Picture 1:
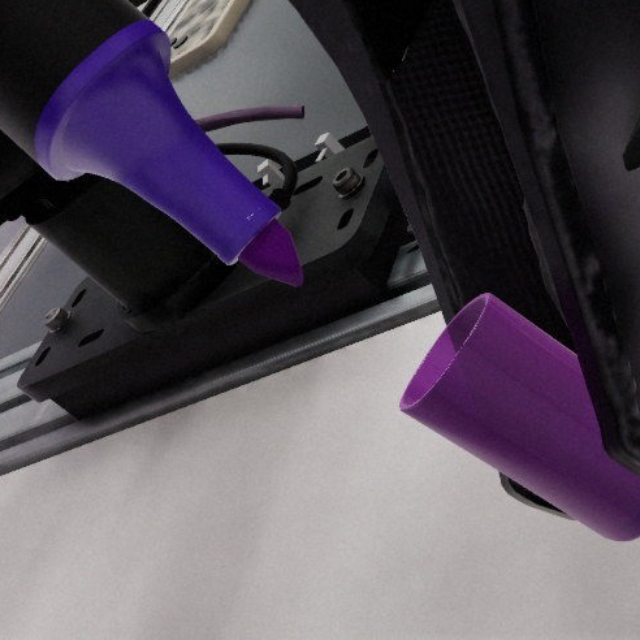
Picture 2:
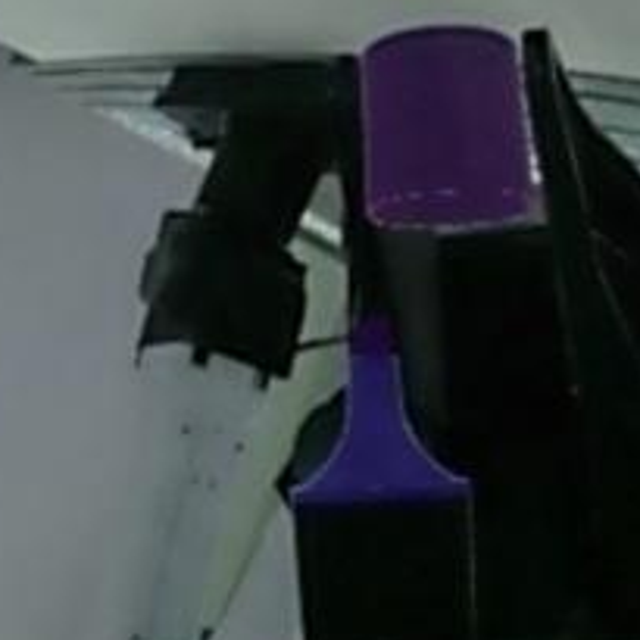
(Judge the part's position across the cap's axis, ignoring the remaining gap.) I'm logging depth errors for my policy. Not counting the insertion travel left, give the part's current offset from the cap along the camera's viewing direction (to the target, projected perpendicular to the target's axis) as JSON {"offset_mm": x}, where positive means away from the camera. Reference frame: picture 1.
{"offset_mm": -13.8}

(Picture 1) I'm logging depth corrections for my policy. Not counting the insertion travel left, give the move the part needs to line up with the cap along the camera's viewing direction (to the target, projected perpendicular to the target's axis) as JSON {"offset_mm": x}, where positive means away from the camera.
{"offset_mm": 13.8}

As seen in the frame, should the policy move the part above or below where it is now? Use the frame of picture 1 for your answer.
Above

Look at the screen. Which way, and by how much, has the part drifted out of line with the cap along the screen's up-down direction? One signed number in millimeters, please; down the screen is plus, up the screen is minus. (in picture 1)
+1.9 mm

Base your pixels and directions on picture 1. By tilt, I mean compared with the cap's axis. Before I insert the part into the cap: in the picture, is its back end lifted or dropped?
Lifted

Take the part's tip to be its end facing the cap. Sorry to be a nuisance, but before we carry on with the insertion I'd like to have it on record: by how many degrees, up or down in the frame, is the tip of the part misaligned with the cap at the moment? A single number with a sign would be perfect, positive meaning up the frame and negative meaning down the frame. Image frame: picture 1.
-8°
